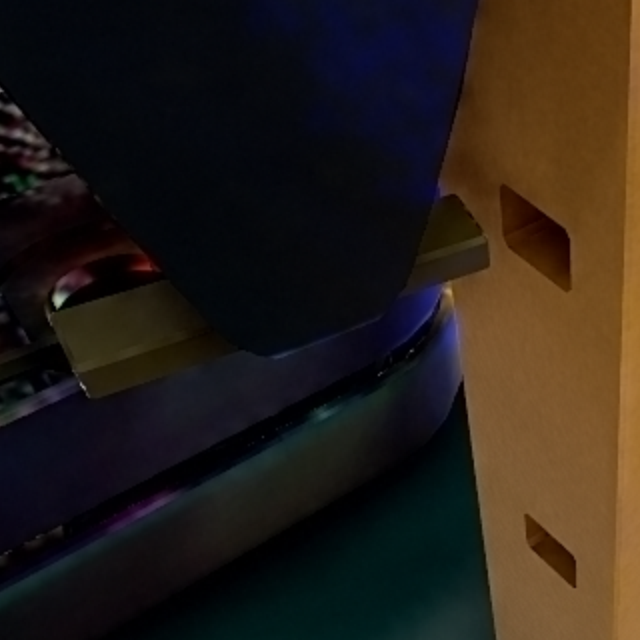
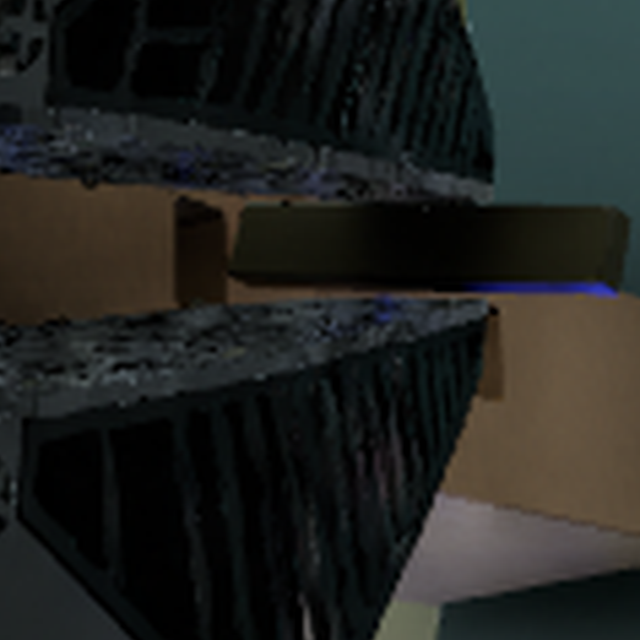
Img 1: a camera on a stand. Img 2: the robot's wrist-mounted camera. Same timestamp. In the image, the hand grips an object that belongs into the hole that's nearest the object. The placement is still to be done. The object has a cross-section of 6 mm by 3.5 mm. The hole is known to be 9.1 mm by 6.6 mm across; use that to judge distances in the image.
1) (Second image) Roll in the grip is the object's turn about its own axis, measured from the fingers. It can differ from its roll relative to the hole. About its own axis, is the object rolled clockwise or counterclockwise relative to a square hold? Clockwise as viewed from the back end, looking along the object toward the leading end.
clockwise

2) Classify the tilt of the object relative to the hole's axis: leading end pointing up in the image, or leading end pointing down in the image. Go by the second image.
up

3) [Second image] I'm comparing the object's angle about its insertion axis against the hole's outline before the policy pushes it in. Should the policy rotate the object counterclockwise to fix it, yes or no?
Yes.

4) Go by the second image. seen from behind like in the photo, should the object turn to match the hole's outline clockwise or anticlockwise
anticlockwise

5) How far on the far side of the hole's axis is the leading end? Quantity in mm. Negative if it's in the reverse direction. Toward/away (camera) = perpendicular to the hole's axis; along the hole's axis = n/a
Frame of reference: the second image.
-3

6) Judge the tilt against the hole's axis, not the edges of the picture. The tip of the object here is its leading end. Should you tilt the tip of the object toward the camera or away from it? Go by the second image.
toward

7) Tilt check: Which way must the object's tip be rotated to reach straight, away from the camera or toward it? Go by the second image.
The tip must be rotated 2° toward the camera.
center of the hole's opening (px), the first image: (535, 238)
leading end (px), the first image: (474, 229)
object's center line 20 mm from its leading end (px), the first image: (218, 310)
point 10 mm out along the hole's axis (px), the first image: (436, 286)
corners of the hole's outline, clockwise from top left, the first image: (498, 179), (570, 232), (571, 296), (503, 244)
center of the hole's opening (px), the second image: (201, 259)
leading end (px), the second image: (244, 245)
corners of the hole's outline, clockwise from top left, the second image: (175, 192), (225, 210), (226, 324), (175, 310)
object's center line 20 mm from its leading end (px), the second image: (491, 248)
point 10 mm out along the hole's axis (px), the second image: (321, 234)
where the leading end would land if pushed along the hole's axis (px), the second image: (177, 259)
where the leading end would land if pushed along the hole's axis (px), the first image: (529, 204)

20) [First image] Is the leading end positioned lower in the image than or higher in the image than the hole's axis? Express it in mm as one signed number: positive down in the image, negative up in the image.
-3

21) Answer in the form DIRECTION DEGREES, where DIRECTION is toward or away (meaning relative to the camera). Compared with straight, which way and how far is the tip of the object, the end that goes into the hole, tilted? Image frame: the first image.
toward 9

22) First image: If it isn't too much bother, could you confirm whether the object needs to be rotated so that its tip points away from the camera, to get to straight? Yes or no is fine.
Yes
